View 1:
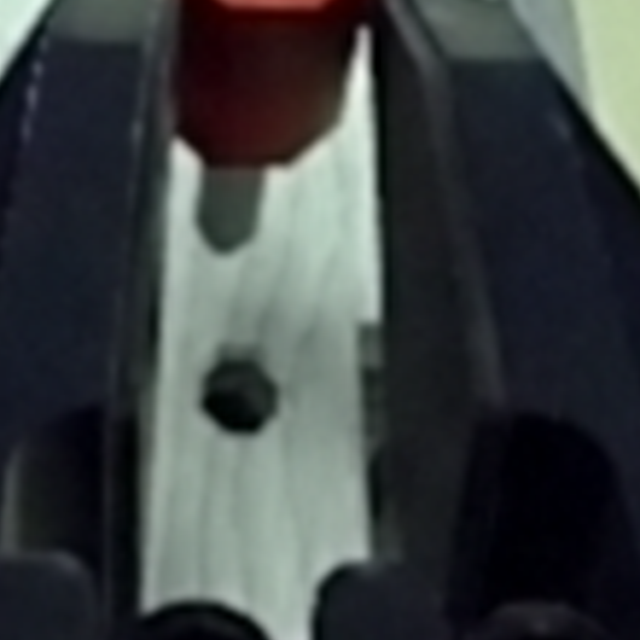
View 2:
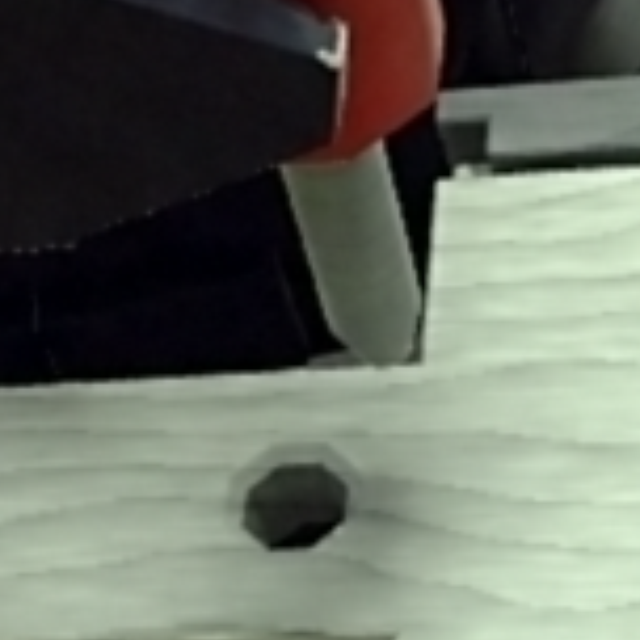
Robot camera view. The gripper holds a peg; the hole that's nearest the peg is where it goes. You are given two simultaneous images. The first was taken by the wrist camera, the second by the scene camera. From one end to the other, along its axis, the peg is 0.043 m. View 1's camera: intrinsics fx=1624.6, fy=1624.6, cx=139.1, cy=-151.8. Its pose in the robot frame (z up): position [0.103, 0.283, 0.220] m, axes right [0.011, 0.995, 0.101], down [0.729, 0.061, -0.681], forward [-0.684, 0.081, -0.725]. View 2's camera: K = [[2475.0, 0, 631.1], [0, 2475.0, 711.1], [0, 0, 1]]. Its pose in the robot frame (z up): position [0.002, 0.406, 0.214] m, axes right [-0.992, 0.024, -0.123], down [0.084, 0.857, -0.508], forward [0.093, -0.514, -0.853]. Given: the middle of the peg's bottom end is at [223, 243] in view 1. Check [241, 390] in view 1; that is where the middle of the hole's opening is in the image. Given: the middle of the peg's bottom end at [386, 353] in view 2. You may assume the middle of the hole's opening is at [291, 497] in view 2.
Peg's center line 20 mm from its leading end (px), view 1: [241, 112]
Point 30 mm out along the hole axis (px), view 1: [298, 219]
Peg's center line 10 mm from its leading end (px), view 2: [355, 241]
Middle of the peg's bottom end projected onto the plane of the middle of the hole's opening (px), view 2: [419, 453]
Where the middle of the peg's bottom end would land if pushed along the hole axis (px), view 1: [207, 301]

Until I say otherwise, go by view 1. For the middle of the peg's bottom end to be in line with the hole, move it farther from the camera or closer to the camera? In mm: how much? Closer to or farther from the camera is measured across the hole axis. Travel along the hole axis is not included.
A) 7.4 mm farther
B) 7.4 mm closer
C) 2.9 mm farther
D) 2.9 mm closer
B

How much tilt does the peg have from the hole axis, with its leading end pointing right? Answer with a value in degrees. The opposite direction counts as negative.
4

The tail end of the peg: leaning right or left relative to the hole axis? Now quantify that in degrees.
4° left

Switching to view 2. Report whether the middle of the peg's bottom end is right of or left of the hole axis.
Right

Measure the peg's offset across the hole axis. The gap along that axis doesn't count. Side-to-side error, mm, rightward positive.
9.1 mm
